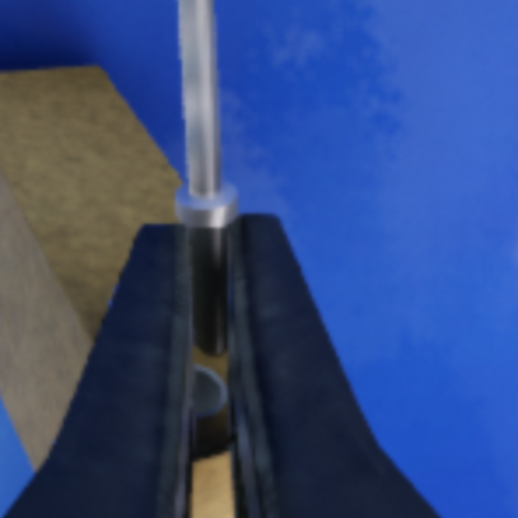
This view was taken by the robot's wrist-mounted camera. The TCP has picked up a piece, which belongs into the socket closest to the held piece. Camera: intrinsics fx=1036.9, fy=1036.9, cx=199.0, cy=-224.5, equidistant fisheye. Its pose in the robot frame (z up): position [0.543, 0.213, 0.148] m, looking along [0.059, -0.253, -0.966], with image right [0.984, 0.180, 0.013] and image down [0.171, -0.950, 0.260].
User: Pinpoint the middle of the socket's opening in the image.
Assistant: [190, 390]
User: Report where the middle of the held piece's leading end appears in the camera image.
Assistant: [214, 349]
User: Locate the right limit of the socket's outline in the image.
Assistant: [221, 397]
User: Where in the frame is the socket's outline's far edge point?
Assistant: [197, 368]
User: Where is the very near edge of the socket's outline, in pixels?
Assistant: [184, 411]
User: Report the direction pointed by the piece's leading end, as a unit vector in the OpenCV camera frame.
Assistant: [0.05, 0.99, 0.12]
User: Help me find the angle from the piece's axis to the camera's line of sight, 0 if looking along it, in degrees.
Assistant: 51°
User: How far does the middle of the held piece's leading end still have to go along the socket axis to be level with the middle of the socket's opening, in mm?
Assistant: 10.1 mm
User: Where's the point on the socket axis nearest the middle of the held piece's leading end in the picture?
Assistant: [207, 330]
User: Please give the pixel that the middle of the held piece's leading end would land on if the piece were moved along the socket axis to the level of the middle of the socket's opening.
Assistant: [197, 408]
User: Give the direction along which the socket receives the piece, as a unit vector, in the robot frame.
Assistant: [0.00, -1.00, 0.00]
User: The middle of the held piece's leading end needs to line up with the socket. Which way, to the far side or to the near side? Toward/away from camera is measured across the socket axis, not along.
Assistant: Far side
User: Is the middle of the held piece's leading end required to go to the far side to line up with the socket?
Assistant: Yes
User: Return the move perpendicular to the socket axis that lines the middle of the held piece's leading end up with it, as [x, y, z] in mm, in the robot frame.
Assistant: [-0.7, 0.0, -2.8]
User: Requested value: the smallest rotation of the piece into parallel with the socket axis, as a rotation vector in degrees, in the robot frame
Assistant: [8, 0, -13]
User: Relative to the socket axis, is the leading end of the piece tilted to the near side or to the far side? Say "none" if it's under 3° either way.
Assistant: Near side
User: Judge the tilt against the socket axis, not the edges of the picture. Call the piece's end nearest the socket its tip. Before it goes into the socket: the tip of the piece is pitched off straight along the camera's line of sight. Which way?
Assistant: Toward the lens
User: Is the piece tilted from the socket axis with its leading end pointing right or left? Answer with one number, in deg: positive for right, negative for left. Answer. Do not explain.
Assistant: 14
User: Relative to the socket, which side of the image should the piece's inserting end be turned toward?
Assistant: Left
